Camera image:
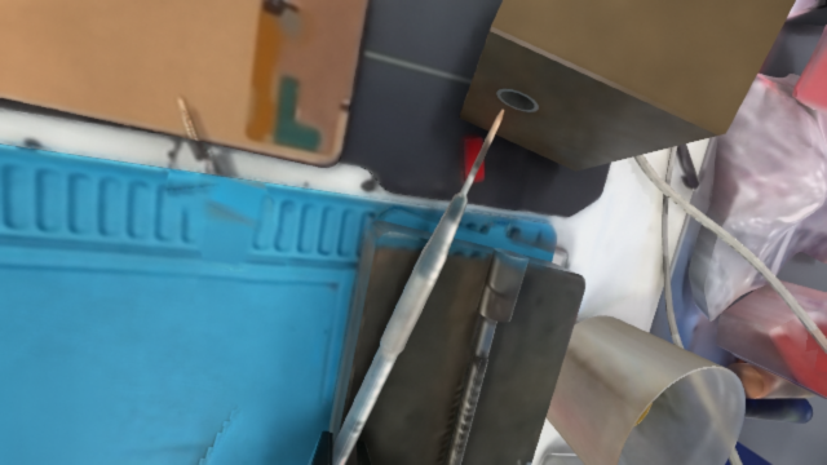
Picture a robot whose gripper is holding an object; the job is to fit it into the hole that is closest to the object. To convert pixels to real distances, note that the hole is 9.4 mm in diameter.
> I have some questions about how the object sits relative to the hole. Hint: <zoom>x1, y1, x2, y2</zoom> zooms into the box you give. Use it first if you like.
<zoom>410, 50, 590, 230</zoom>
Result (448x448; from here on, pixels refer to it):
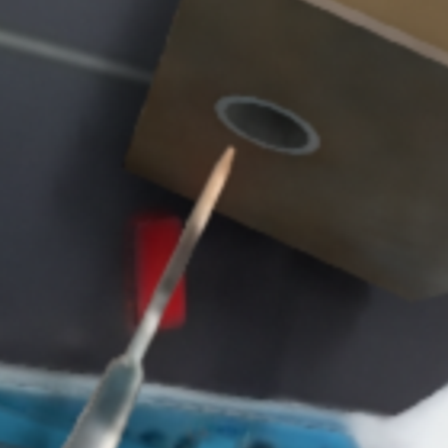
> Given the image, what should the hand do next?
Tilt the object's back end 4° towards the camera, pivoting on its leading end. Shift the object 2.3 mm right and 4.0 mm away from the camera. Then slide it straight in.
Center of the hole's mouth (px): (266, 125)
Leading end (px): (232, 147)
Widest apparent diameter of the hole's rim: 89 px
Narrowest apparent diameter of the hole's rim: 35 px
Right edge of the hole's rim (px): (308, 143)
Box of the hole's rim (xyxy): [225, 102, 309, 148]
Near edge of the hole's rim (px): (274, 109)
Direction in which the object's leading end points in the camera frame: [0.41, -0.90, -0.15]
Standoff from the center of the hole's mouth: 4.8 mm
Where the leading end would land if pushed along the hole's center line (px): (252, 103)
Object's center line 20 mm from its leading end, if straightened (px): (148, 326)
